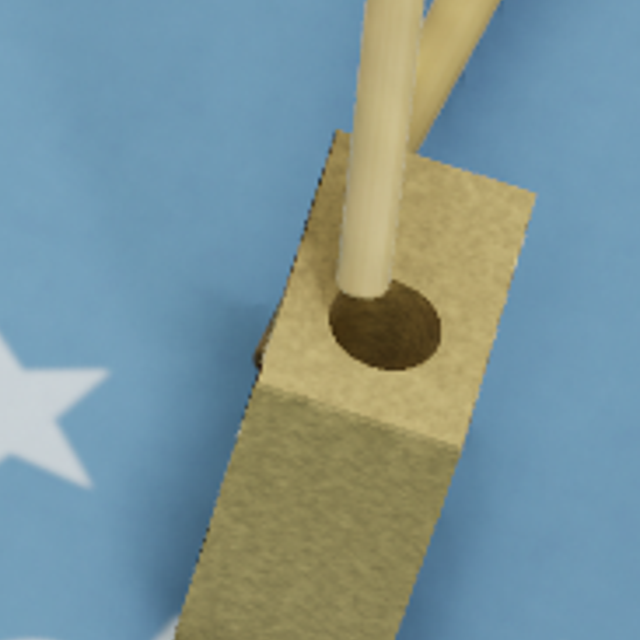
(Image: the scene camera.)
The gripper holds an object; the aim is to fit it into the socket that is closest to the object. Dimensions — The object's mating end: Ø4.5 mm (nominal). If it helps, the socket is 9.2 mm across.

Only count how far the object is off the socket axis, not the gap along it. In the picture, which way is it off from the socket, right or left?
left
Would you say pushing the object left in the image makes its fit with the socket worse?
Yes
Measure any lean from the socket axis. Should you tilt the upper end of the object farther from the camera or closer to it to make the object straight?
closer
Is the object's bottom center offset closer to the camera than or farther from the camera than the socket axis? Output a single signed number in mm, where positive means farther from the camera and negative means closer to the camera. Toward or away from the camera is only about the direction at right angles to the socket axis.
-1
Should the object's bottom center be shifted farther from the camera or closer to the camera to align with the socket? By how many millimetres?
1 mm farther
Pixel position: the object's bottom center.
[362, 288]
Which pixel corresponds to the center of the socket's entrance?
[385, 324]
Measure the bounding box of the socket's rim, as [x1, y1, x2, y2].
[328, 278, 441, 370]
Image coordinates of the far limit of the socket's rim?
[399, 281]
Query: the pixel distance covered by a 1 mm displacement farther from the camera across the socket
9.8
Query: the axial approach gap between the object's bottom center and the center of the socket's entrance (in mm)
5
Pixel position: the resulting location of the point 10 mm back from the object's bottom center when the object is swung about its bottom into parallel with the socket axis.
[388, 211]
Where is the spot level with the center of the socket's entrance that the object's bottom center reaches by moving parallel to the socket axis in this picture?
[351, 323]
